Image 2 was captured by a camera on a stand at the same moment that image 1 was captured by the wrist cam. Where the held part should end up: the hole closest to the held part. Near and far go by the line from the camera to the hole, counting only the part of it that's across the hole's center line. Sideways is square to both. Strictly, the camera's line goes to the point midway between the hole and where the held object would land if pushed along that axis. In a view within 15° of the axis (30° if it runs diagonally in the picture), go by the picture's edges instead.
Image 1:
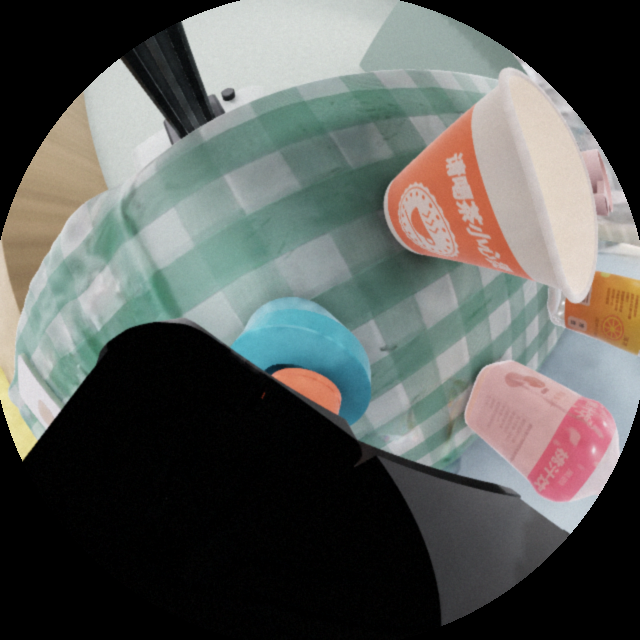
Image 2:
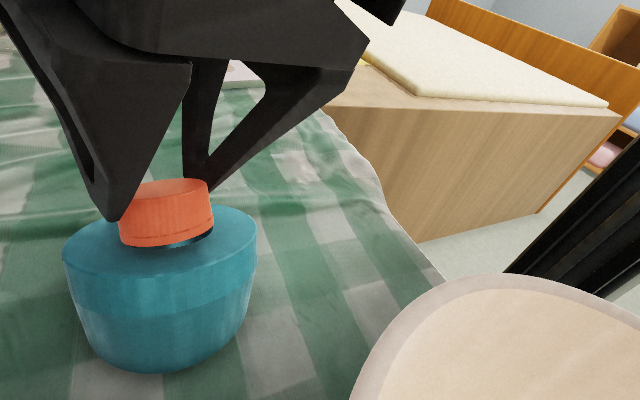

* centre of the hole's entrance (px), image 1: (293, 392)
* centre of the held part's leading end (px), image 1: (303, 395)
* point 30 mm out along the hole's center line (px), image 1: (273, 446)
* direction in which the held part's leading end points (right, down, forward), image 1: [0.18, -0.53, 0.83]
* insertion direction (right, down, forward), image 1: [0.16, -0.45, 0.88]
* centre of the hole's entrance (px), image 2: (169, 230)
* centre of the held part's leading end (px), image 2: (169, 228)
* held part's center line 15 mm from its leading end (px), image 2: (162, 191)
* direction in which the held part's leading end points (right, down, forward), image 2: [0.05, 0.96, 0.29]
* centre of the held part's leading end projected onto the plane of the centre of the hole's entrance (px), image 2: (170, 236)
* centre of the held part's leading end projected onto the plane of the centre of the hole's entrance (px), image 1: (305, 389)

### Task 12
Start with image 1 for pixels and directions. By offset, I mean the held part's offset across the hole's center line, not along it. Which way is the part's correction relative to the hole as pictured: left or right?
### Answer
Left

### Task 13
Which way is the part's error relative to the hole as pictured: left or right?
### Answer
Right

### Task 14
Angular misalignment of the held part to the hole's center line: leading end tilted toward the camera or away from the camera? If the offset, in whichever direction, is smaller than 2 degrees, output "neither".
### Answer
toward

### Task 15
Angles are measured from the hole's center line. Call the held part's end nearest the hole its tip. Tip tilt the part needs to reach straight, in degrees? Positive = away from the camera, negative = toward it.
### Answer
+6°

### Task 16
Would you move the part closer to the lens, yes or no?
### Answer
No

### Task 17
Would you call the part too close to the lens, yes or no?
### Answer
Yes

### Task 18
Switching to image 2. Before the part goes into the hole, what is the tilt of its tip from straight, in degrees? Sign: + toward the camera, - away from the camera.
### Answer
+4°
